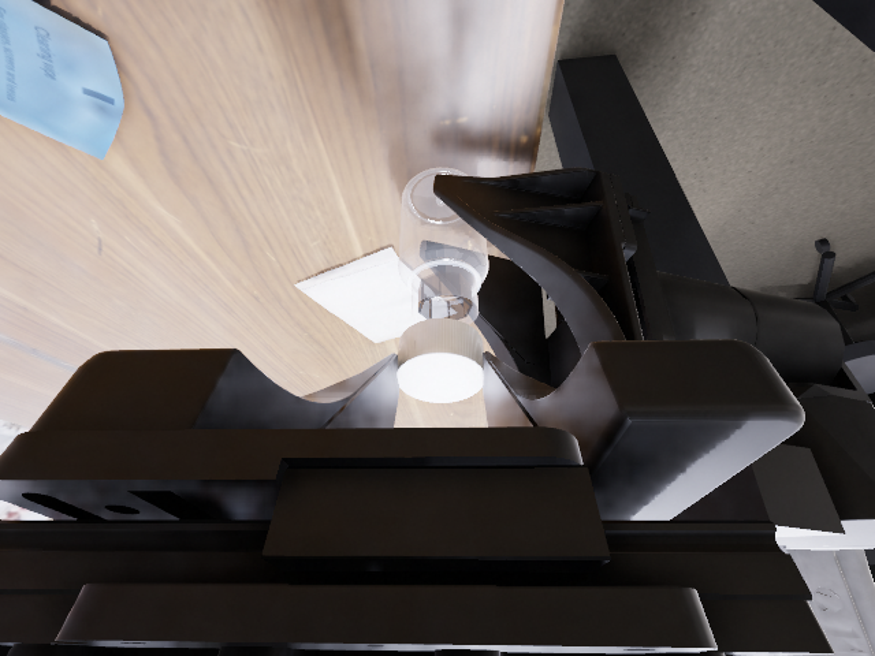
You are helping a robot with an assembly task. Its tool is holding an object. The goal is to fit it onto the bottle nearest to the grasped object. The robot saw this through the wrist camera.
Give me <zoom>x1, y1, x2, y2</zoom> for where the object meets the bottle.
<zoom>360, 250, 530, 420</zoom>
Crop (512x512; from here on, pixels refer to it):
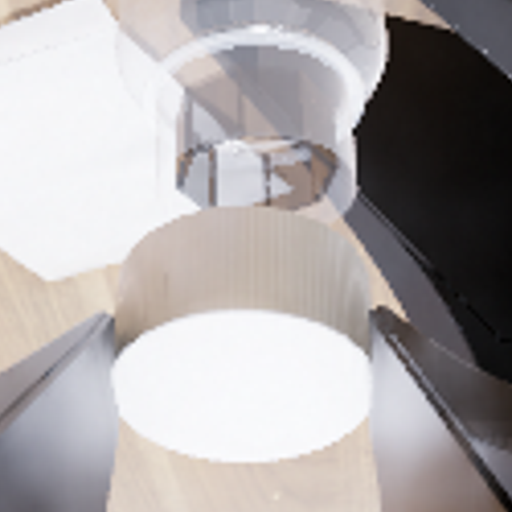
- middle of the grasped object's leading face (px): (243, 290)
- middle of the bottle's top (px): (254, 179)
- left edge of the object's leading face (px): (117, 291)
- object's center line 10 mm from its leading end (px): (243, 346)
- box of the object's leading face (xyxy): [117, 204, 369, 364]
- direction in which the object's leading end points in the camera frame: [0.01, -0.75, 0.66]
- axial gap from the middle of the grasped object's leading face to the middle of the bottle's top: 21.2 mm
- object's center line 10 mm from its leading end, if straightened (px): (244, 353)
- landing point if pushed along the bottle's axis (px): (241, 169)
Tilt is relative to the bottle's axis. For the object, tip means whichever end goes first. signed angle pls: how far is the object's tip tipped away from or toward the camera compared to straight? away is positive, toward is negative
+11°
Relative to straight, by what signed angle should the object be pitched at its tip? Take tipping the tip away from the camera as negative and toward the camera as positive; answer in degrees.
+11°
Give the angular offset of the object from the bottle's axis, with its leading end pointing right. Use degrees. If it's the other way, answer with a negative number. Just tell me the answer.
1
